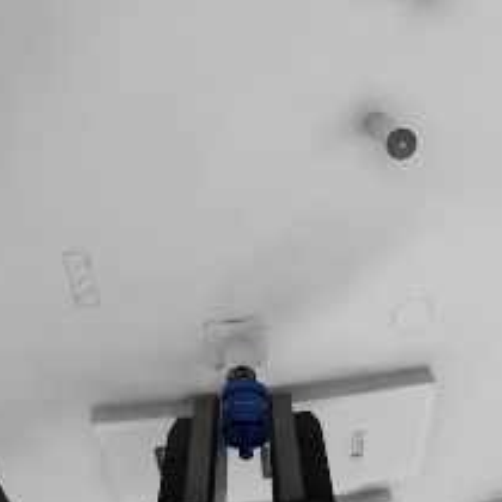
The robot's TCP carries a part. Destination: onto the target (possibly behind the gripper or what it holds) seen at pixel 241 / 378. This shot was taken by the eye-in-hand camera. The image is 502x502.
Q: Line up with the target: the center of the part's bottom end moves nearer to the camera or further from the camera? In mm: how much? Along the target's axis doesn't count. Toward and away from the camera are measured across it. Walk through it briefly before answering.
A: Leading end at (244, 395), target at (241, 378)
Gap along the axis ≈ 1.6 mm
Pushed straight on, it lands at (243, 391)
Its miss has a component of 13.1 px further from the camera
Scale that way ≈ 2.63 px/mm
Offset = 13.1 / 2.63 = 5.0 mm
Final answer: nearer, 5.0 mm

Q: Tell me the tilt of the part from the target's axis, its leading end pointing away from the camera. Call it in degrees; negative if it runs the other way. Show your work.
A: If it were straight, the part would be seen about 42° from end-on
It's seen about 46° from end-on
Its back end leans 46 - 42 = 4° further from the camera, so its leading end points nearer to the camera
Final answer: -4
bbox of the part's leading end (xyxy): [218, 377, 269, 412]
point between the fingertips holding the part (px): (245, 437)
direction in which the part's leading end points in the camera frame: [0.00, -0.59, 0.81]
